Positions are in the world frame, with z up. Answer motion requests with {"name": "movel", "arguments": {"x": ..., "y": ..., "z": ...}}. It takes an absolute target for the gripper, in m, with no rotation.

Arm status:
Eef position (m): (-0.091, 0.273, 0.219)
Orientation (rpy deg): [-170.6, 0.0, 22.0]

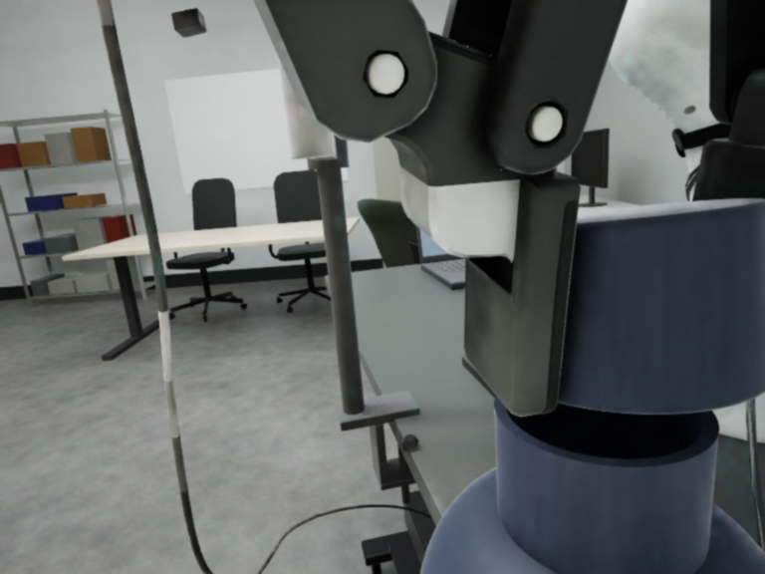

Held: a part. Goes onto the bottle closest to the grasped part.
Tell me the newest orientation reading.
[-170.6, 0.0, 22.0]
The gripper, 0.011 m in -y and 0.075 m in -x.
{"name": "movel", "arguments": {"x": -0.166, "y": 0.262, "z": 0.219}}
